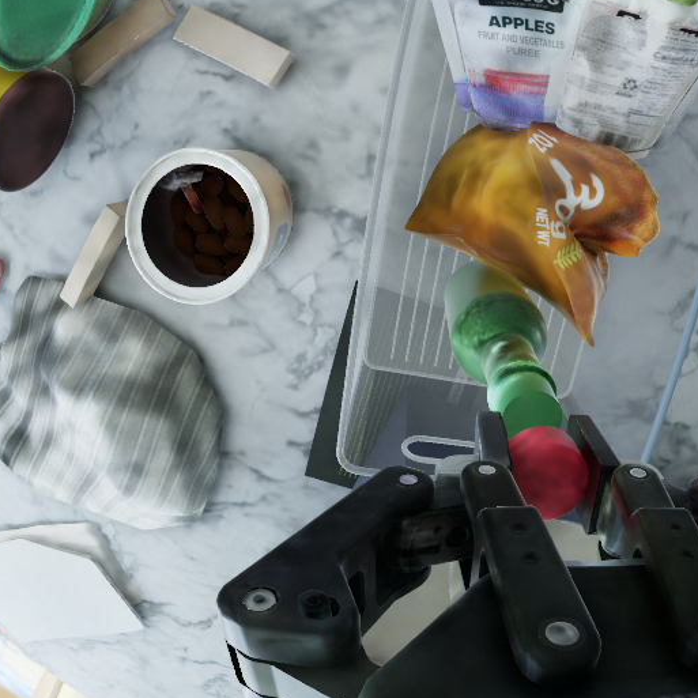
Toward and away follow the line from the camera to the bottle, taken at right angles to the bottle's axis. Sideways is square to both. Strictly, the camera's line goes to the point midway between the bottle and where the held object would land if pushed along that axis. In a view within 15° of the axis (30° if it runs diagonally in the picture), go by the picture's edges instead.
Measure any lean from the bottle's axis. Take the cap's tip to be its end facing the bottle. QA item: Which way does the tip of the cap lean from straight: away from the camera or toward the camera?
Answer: The tip leans 4° away from the camera.

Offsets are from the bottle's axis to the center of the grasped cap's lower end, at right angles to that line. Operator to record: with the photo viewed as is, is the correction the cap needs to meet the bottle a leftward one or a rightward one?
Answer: Rightward
